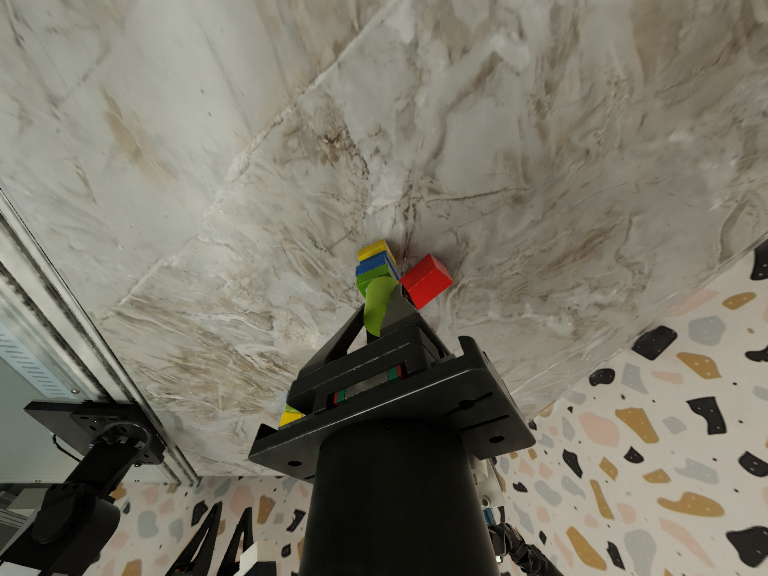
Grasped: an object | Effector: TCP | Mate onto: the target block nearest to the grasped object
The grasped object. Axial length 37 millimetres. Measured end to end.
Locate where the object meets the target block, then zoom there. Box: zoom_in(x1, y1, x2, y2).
zoom_in(330, 220, 450, 340)
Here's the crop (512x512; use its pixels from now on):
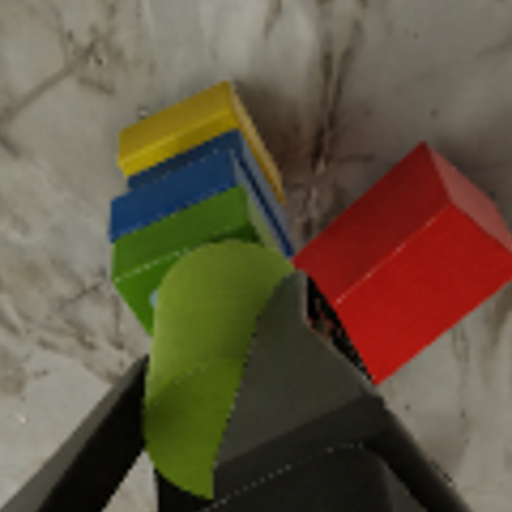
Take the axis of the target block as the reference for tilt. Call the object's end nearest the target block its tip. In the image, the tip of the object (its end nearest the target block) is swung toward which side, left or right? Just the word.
right
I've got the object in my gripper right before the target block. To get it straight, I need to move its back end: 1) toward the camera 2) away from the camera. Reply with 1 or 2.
2
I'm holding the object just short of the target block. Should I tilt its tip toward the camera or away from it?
Toward the camera.
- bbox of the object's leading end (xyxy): [156, 238, 309, 366]
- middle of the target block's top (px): [211, 306]
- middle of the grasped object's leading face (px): [233, 304]
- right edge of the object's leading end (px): [310, 300]
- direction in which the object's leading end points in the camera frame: [0.01, -0.53, 0.85]
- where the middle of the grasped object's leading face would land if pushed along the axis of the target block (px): [232, 295]
